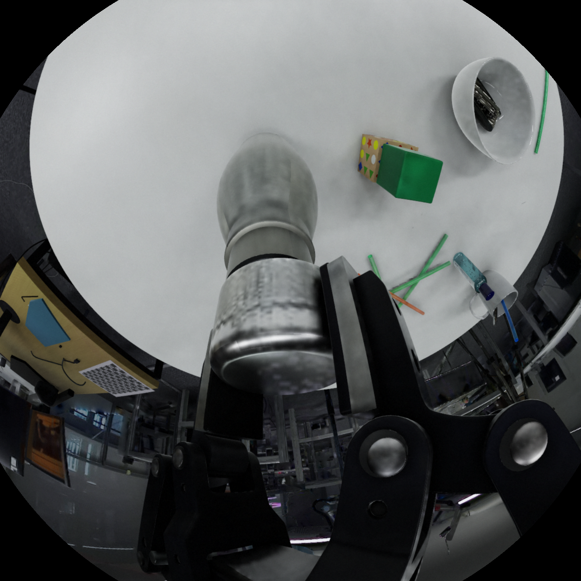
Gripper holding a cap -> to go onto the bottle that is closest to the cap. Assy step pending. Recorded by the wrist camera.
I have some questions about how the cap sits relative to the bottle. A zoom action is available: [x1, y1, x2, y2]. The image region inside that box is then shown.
[230, 190, 440, 400]
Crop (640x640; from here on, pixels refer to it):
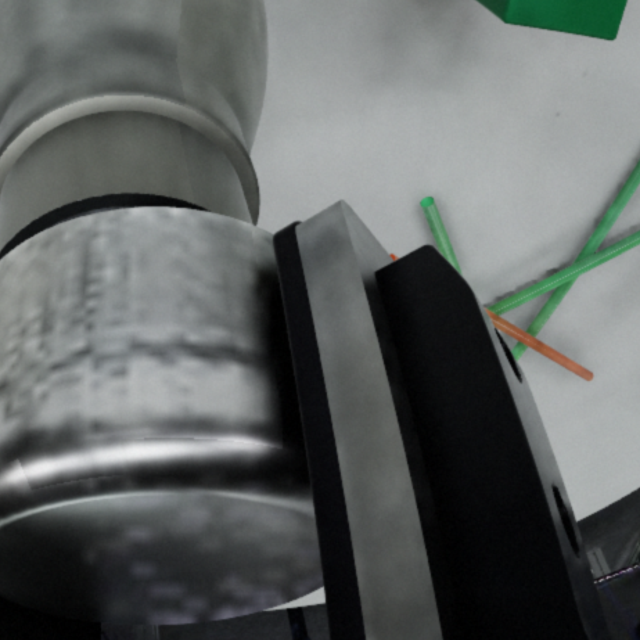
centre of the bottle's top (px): (127, 315)
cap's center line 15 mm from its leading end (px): (155, 461)
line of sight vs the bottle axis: 43.1°
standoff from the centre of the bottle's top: 3.7 mm
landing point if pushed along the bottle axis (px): (150, 315)

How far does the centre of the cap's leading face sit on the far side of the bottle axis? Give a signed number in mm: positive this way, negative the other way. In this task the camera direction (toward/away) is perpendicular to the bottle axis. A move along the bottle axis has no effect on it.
+0.3

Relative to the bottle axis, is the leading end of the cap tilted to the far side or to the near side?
near side

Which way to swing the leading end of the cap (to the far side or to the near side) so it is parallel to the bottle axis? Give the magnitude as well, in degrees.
5.2° to the far side

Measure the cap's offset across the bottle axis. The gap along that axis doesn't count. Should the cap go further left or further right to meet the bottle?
left

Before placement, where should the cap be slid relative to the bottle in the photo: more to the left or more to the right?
It should be slid more to the left.

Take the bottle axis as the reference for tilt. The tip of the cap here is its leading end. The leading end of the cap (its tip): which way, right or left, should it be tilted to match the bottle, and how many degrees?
Left, 3.3°

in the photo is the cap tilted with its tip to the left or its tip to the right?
right
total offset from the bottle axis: 2.6 mm
